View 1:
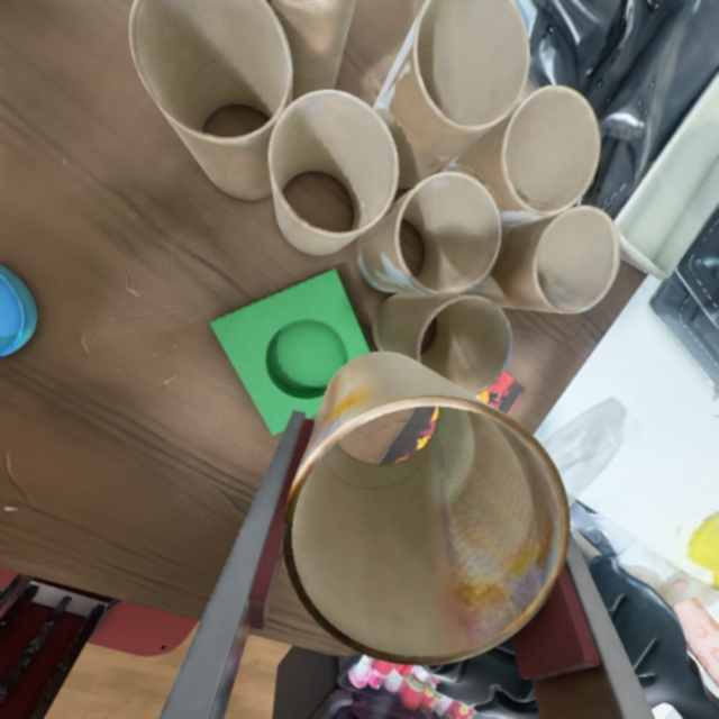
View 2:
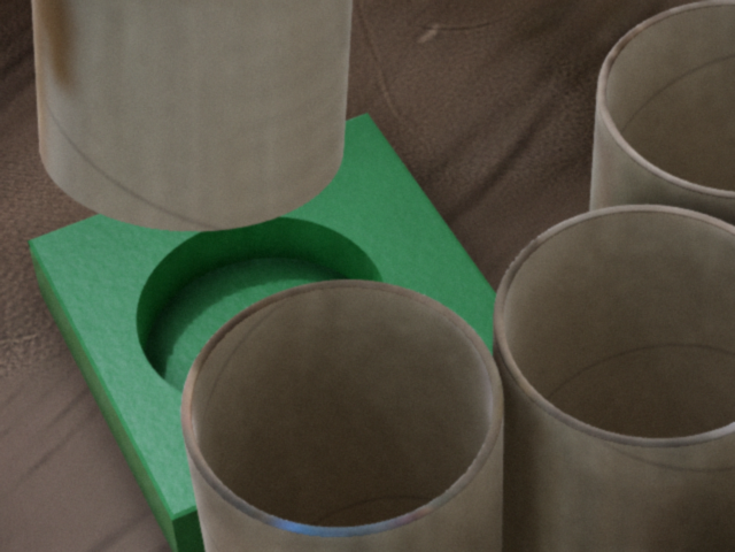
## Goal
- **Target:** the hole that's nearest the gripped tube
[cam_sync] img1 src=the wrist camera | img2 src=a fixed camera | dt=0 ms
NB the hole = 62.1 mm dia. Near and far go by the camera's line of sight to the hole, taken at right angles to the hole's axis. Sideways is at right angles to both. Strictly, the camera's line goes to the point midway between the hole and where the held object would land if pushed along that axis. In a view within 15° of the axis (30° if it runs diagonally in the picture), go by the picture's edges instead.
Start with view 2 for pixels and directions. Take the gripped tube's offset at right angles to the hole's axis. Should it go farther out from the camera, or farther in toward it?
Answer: Farther out from the camera, 30.6 mm.
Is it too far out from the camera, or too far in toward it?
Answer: Too far in toward the camera, 30.6 mm.
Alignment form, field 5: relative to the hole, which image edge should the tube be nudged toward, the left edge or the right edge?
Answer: Right edge
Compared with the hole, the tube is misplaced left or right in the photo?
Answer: Left
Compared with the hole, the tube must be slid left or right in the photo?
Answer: Right
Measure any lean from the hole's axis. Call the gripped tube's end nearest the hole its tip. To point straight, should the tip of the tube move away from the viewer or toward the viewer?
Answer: away
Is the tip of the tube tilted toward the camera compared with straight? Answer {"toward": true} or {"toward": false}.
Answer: {"toward": true}
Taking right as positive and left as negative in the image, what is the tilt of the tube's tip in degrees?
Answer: -7°
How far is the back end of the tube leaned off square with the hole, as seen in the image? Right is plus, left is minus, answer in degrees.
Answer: 7°
